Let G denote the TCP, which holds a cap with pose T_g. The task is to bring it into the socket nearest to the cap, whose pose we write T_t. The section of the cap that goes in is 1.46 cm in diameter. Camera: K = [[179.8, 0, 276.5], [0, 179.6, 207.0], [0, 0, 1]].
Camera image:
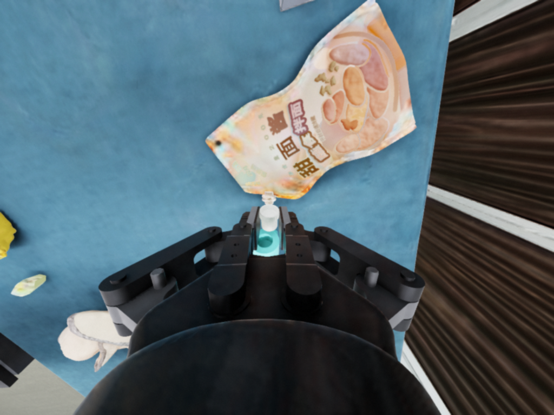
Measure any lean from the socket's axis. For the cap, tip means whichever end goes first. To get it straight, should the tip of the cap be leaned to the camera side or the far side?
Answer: Lean it 5.4° to the far side.

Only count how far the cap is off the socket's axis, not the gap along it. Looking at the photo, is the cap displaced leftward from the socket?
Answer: No

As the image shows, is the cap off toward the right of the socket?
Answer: Yes

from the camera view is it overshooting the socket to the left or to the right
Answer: to the right

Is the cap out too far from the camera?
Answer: Yes

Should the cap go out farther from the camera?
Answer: No
